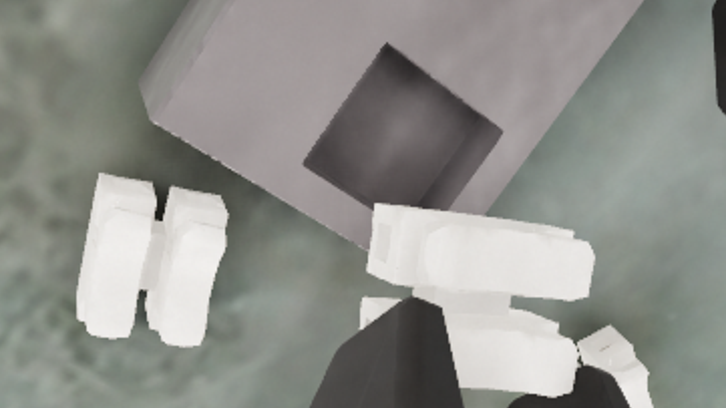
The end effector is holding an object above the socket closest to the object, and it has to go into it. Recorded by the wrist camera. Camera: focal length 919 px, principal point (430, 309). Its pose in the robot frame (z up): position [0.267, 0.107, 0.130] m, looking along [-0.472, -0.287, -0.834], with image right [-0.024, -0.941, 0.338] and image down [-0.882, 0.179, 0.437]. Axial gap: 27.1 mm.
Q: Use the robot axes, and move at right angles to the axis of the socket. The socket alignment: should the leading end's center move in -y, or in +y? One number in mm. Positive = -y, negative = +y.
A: +5

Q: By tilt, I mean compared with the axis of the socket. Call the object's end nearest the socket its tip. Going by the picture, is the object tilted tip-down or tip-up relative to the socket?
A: tip-down

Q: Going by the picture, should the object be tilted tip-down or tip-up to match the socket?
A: tip-up

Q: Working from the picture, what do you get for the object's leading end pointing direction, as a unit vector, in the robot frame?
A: [-0.25, 0.09, -0.96]

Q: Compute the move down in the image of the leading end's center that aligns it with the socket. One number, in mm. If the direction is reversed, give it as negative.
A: -7

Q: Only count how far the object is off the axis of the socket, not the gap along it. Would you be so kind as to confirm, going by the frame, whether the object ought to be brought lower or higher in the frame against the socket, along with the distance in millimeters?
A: Higher, 7 mm

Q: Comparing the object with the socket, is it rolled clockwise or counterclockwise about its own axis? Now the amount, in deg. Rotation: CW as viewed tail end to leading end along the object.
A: 23.8 deg counterclockwise

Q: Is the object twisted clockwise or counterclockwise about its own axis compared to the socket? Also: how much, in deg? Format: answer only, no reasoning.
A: 23.8 deg counterclockwise

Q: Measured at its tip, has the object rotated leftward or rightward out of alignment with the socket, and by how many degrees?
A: Leftward, 5.1°

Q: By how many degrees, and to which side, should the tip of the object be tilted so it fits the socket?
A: 5.1° to the right

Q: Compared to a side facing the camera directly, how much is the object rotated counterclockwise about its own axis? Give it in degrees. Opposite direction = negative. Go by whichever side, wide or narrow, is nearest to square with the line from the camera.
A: +14.5

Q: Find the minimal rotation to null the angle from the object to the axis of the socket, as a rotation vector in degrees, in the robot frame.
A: [-5, -15, 0]

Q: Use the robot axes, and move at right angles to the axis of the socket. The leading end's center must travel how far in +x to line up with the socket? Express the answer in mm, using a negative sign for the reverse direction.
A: +7

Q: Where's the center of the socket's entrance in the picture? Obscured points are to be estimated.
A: (406, 147)

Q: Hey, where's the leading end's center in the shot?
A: (446, 291)

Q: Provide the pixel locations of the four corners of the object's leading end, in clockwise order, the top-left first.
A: (373, 201), (535, 222), (511, 372), (351, 364)

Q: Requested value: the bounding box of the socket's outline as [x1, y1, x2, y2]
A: [300, 40, 505, 243]

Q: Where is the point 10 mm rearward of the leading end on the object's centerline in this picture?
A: (489, 308)

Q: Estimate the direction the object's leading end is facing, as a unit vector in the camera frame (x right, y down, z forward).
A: [-0.41, -0.18, 0.89]

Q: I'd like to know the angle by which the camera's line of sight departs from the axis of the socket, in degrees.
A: 25.1

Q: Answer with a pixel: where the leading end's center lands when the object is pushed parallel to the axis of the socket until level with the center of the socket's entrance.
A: (374, 205)

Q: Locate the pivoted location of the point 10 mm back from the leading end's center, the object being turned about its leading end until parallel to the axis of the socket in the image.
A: (482, 334)
